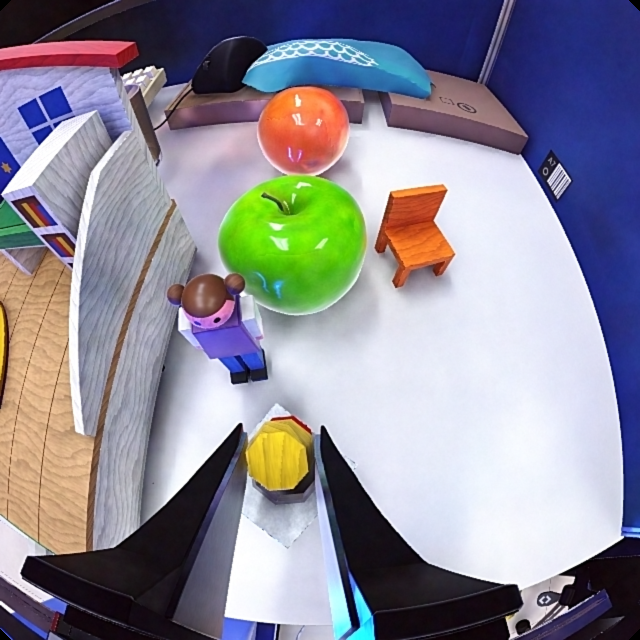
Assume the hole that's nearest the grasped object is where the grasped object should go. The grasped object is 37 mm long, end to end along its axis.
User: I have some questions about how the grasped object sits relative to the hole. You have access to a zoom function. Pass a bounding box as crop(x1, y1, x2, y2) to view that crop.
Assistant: crop(210, 370, 400, 560)
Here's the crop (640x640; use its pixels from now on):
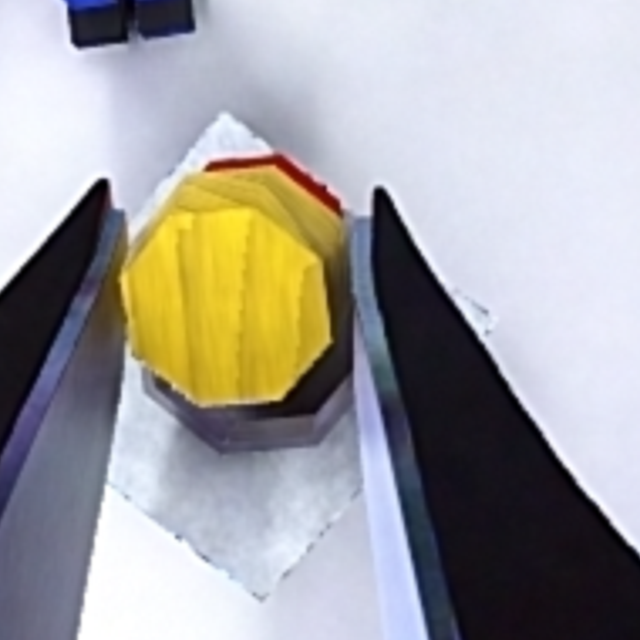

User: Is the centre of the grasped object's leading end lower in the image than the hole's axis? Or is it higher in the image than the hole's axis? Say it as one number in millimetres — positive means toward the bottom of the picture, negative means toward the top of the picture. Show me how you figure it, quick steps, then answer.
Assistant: Leading end at (258, 239), hole at (254, 337)
Gap along the axis ≈ 4.8 mm
Pushed straight in, it lands at (261, 240)
Its miss has a component of 97.8 px toward the top of the picture
Scale that way ≈ 7.65 px/mm
Offset = 97.8 / 7.65 = 12.8 mm
Answer: -12.8

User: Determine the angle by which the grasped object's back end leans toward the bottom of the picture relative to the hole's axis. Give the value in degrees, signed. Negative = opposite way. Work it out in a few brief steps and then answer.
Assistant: Leading end at (258, 239)
30 mm back along its center line: (233, 292)
If it were straight, that would be at (234, 230)
The difference has a component of 62.1 px toward the bottom of the picture
At about 10.28 px/mm, that's 62.1 / 10.28 = 6.0 mm
Its back end leans asin(6.0 / 30) = 12° that way, so its leading end points toward the top of the picture
Answer: 12

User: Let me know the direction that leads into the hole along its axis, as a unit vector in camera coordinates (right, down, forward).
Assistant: [-0.03, 0.41, 0.91]

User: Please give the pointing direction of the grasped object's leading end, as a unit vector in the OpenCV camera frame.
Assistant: [-0.03, 0.22, 0.98]

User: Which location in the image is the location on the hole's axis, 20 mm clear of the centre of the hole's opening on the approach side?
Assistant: (239, 349)

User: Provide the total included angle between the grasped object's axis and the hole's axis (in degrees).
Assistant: 12
